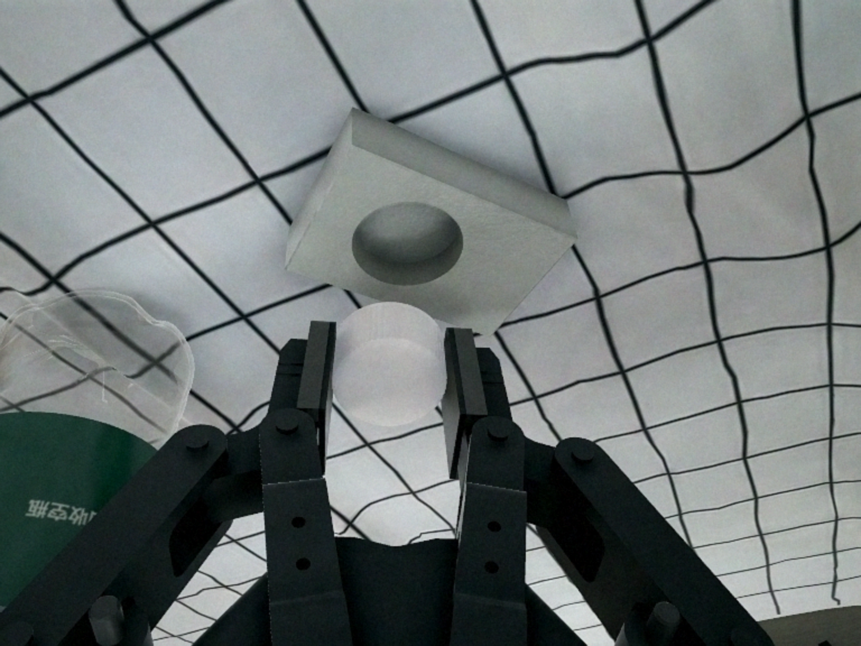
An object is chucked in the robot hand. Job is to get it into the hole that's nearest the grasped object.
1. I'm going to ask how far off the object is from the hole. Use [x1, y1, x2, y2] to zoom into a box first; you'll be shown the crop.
[220, 170, 500, 450]
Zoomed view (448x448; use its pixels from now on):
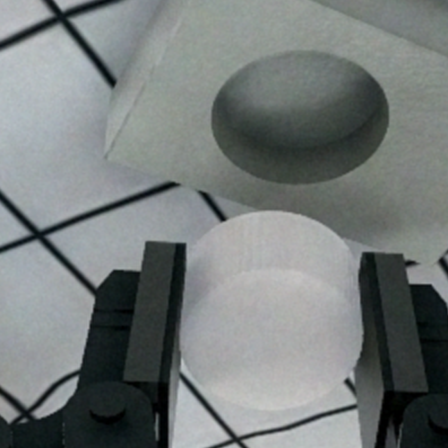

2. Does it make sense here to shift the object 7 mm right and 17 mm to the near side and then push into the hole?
No. Swing the object's back end 12° to the far side, pivoting on its leading end. Then make that move, and slide it straight in.
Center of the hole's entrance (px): (300, 121)
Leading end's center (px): (270, 283)
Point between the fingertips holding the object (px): (271, 311)
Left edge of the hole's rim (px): (211, 124)
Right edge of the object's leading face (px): (358, 280)
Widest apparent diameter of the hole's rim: 179 px
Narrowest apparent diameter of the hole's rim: 134 px
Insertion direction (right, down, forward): [-0.06, -0.74, 0.67]
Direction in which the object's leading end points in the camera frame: [-0.05, -0.58, 0.81]
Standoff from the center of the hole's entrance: 24 mm
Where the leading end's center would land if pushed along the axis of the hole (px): (268, 189)
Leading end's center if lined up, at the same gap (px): (306, 216)
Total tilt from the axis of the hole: 12°
